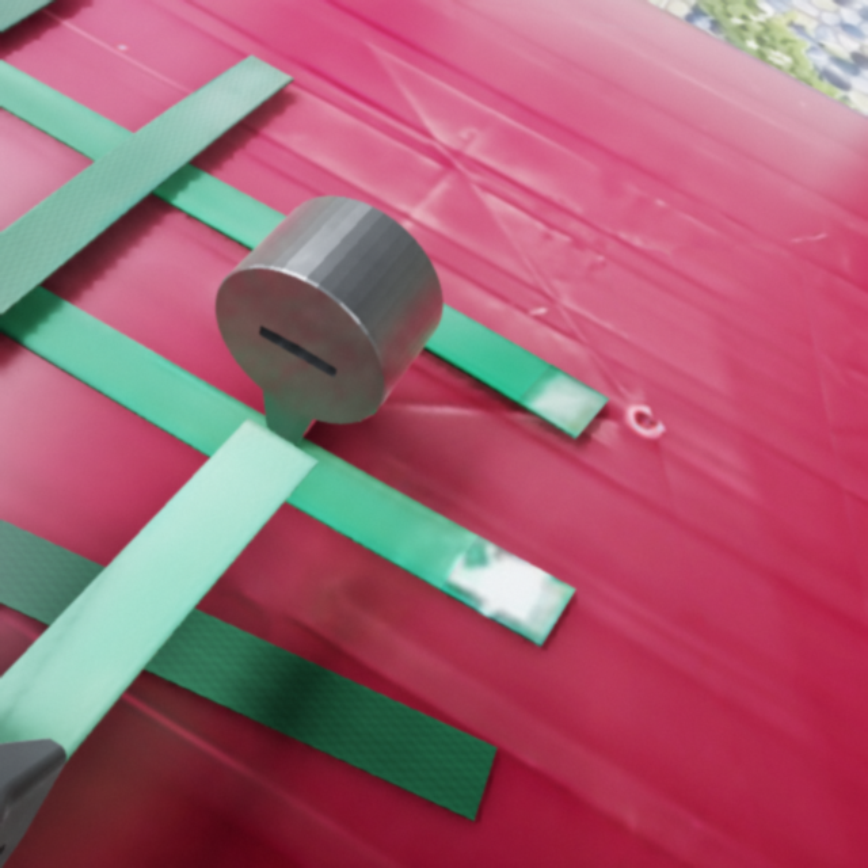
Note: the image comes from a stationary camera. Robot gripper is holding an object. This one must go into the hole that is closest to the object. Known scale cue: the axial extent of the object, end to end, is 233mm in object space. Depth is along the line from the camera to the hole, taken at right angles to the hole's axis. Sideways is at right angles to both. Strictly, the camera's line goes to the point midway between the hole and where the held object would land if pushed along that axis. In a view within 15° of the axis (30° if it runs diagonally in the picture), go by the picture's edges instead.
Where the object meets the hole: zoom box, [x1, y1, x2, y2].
[170, 180, 590, 600]
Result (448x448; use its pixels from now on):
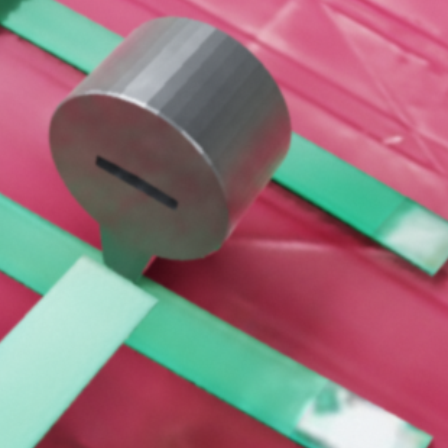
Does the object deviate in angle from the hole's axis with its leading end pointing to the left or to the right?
right
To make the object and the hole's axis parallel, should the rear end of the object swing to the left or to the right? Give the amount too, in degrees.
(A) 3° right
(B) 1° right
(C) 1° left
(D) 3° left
A
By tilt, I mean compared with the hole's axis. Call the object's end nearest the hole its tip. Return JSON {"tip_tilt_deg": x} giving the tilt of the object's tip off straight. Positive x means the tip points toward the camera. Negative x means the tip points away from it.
{"tip_tilt_deg": -4}
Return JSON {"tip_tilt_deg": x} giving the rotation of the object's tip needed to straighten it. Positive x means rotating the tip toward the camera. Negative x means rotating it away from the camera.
{"tip_tilt_deg": 4}
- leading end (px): (121, 277)
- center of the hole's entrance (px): (136, 182)
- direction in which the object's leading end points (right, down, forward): [0.44, -0.61, 0.66]
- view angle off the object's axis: 55°
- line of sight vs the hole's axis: 54°
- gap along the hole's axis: 21.8 mm
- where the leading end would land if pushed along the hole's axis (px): (182, 201)
